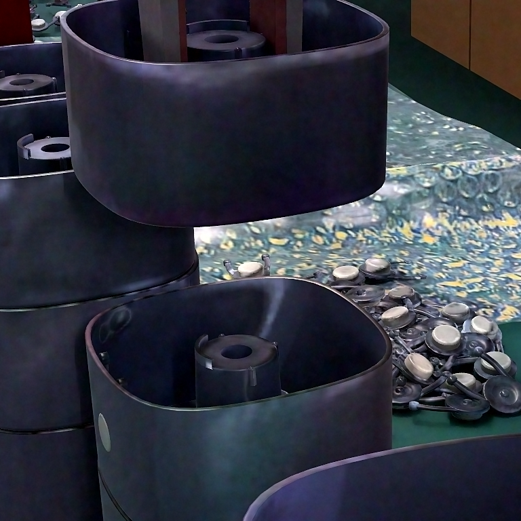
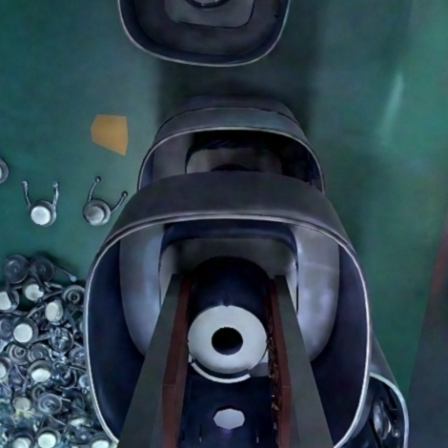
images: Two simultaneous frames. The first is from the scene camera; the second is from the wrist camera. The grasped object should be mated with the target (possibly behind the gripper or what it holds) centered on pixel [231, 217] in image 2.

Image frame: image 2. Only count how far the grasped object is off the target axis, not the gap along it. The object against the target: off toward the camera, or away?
away

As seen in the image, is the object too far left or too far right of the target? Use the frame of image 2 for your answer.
Too far left
